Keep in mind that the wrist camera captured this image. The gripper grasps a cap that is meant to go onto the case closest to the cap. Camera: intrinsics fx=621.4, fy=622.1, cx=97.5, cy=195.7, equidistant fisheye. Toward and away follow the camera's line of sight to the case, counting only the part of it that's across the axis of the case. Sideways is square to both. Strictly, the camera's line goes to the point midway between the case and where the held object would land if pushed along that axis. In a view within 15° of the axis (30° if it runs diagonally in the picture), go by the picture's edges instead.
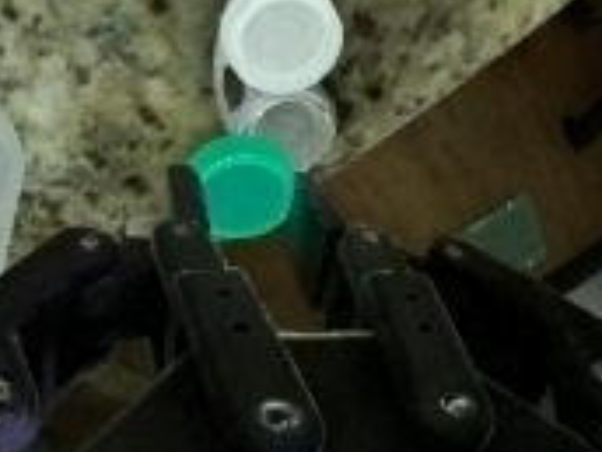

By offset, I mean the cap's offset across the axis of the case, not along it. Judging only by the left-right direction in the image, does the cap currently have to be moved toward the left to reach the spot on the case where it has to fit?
No

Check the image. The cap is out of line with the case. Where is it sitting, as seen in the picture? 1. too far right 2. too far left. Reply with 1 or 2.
2
